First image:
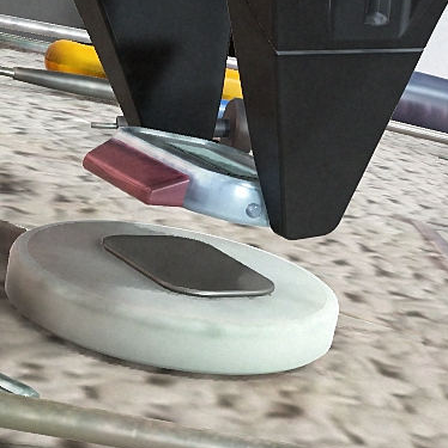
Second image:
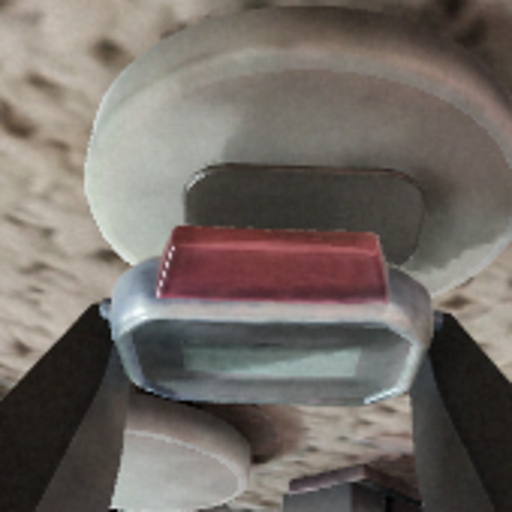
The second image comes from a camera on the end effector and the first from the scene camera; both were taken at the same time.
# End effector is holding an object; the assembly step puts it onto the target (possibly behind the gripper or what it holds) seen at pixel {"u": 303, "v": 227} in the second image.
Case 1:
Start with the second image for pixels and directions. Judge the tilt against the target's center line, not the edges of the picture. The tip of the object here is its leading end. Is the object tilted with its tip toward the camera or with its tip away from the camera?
It's tilted 5° with its tip toward the camera.
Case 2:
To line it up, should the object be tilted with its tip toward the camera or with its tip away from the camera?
Tilt it 5° with its tip away from the camera.
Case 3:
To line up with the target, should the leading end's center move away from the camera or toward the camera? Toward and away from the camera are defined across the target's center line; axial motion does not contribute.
away
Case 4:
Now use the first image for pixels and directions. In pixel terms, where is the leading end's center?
[210, 200]
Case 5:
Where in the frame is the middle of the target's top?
[188, 261]
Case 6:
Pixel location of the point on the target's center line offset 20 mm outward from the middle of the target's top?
[210, 151]
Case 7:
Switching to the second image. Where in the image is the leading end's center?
[272, 308]
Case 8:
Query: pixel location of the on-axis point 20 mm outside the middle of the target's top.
[301, 370]
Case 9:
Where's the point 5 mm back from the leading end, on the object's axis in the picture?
[270, 347]
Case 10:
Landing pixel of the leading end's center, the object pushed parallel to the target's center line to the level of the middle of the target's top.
[274, 223]
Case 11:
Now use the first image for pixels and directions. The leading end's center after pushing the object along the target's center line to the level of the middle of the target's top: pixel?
[196, 268]
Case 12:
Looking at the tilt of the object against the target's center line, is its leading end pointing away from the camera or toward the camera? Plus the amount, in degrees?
toward, 3°
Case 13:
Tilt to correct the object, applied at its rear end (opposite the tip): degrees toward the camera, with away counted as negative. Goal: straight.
3°
